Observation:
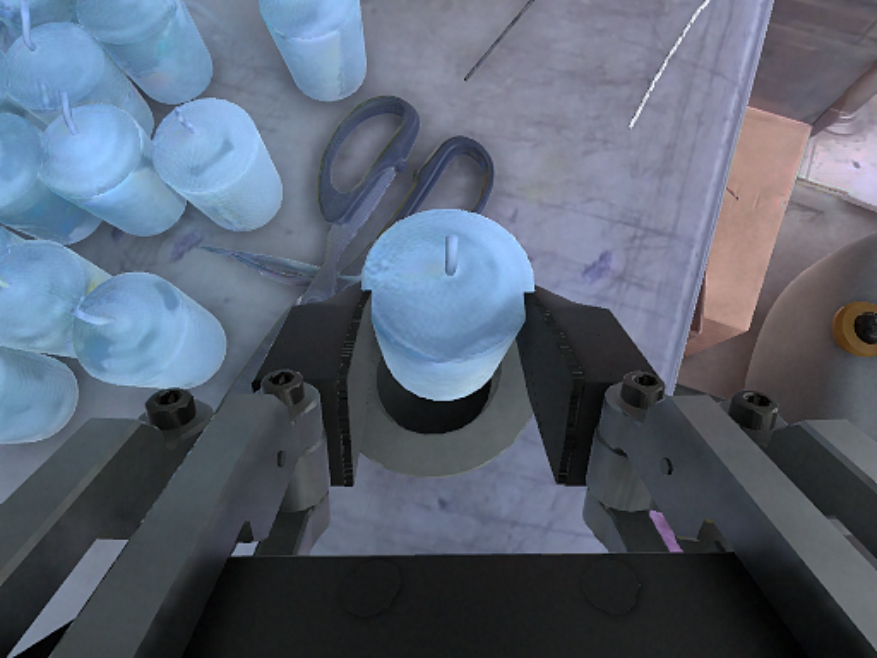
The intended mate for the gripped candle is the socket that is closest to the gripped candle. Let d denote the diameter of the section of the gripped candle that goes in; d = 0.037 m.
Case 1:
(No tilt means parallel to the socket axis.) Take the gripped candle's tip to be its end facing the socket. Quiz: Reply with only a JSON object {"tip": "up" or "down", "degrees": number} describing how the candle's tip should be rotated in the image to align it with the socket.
{"tip": "up", "degrees": 11}
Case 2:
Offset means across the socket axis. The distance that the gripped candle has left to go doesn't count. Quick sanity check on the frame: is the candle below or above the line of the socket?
Above
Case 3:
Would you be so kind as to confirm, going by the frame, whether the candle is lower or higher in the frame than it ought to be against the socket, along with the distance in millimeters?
Higher, 4.4 mm
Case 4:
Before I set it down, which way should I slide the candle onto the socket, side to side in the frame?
Left
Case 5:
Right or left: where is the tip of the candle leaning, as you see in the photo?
left
